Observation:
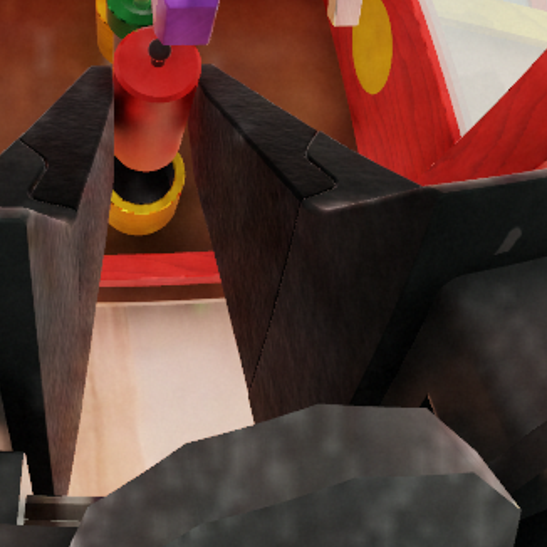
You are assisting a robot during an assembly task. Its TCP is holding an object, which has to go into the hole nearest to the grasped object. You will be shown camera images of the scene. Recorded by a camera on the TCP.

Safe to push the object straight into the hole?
Yes. It's lined up and straight, so push it straight in.
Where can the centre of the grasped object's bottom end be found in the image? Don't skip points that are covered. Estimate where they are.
(145, 140)
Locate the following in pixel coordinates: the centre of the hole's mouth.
(141, 172)
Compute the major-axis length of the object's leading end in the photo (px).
69 px
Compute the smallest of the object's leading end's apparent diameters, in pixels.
63 px
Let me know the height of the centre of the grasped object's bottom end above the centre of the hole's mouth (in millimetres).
18.9 mm
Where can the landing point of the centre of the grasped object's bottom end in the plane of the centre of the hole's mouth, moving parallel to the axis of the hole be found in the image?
(140, 173)
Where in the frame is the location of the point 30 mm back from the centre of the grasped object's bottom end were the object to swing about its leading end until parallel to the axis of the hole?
(154, 63)
